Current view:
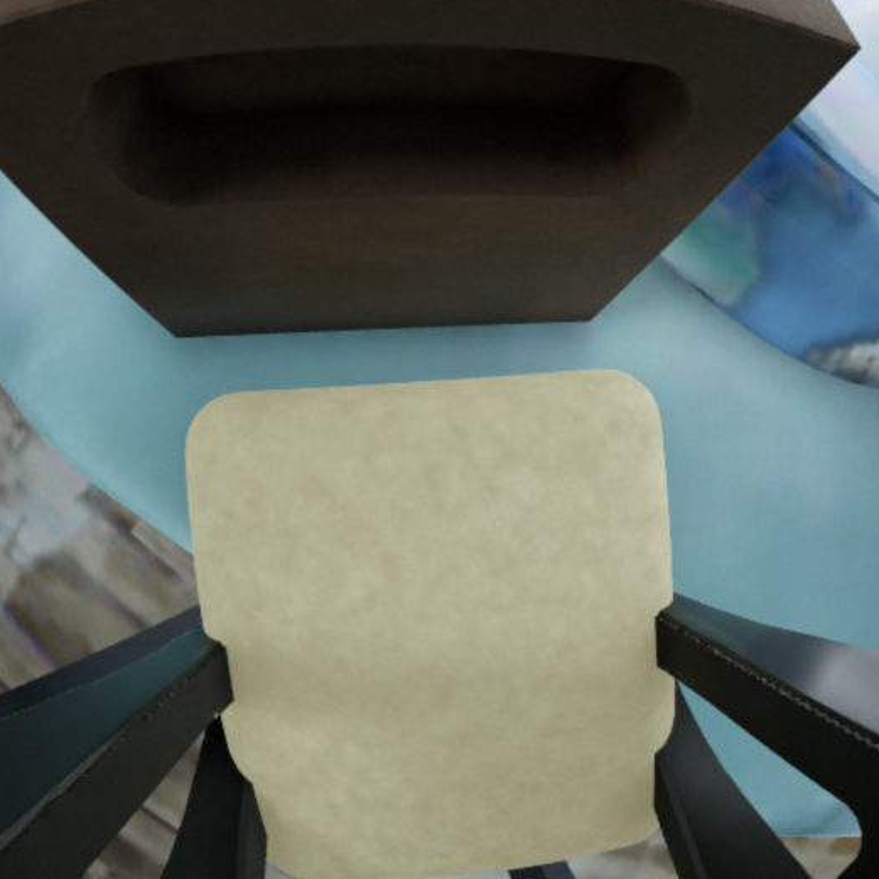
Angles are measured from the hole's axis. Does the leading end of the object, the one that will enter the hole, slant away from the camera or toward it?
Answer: toward
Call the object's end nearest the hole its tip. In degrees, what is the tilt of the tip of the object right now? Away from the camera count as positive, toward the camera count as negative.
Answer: -6°
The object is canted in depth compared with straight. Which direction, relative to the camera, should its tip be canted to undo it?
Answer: Away from the camera
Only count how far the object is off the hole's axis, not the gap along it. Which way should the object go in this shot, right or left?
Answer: It should go left.
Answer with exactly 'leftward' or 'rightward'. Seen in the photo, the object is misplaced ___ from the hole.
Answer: rightward
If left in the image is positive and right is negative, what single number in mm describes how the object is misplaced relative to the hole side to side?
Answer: -2 mm
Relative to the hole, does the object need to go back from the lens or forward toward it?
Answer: Forward toward the lens, 27 mm.
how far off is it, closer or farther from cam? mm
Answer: farther, 27 mm
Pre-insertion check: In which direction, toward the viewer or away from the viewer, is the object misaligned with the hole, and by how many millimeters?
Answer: Away from the viewer, 27 mm
